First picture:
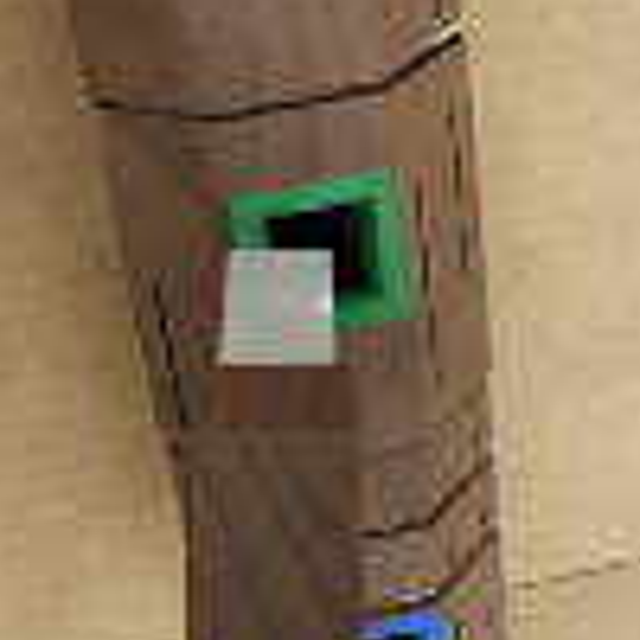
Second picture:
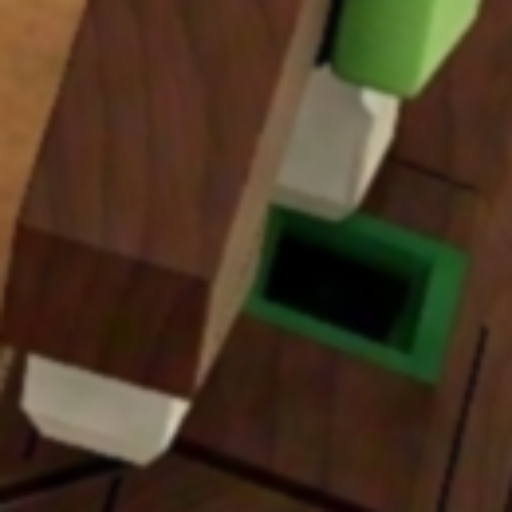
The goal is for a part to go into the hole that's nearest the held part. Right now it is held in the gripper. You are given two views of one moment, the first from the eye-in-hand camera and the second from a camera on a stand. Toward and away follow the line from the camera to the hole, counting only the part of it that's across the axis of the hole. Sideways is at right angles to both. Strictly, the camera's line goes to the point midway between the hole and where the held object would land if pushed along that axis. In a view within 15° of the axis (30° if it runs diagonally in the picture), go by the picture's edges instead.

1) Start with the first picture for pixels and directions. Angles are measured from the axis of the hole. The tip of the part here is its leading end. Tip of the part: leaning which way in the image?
Right
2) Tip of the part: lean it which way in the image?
Left
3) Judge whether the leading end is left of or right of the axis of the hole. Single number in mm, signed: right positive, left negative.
-5.8
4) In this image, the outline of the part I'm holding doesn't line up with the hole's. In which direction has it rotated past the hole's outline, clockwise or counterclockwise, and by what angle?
Clockwise, 6°.
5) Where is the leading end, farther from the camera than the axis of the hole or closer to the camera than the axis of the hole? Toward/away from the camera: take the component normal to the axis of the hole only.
Closer
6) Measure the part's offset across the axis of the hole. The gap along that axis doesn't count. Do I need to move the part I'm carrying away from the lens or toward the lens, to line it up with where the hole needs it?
I need to move it away from the lens.
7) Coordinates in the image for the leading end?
(280, 281)
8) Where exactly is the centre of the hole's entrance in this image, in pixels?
(321, 259)
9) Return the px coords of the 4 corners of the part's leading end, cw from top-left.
(237, 245), (320, 244), (321, 316), (240, 317)
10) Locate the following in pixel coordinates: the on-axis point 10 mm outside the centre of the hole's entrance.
(337, 292)
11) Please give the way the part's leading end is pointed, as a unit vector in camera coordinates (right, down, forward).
[0.01, -0.49, 0.87]
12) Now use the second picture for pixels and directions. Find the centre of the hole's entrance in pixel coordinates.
(343, 278)
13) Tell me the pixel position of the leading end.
(304, 184)
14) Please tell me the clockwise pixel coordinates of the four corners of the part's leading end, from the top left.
(266, 138), (373, 170), (343, 230), (235, 198)
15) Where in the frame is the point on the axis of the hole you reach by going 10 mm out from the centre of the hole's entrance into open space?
(380, 192)
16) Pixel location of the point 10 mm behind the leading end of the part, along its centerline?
(322, 93)
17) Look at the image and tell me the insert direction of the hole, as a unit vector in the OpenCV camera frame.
[-0.35, 0.73, 0.59]
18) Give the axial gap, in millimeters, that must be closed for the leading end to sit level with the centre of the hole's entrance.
6.9 mm
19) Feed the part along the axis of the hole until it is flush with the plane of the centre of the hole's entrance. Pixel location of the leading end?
(279, 243)
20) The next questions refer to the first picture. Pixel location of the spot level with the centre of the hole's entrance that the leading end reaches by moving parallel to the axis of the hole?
(271, 258)
